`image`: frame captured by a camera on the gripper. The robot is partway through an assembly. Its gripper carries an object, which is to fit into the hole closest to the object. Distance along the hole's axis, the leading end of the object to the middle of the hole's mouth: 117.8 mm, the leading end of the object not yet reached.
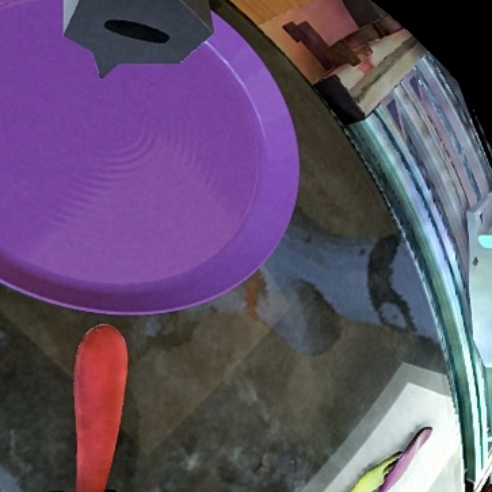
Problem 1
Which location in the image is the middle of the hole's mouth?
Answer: (137, 31)

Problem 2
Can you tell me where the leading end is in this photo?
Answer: (105, 324)

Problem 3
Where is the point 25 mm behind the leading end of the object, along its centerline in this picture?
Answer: (98, 393)

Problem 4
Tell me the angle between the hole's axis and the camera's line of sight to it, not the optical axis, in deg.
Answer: 49°

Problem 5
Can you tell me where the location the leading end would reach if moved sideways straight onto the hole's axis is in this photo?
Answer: (135, 327)

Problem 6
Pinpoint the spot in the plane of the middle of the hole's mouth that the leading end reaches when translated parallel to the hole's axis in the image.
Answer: (109, 29)

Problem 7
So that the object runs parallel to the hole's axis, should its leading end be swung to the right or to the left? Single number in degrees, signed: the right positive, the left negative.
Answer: -2

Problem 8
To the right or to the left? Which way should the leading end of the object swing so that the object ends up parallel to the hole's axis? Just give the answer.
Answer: left

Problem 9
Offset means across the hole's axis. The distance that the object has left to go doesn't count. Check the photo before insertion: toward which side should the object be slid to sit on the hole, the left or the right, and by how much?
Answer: The right, 10 mm

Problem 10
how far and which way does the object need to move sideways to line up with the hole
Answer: 10 mm right

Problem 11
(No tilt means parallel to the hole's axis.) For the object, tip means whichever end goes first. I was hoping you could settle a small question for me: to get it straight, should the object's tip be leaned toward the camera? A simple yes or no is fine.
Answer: No

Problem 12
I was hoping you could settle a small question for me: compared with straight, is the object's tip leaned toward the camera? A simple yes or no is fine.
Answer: Yes
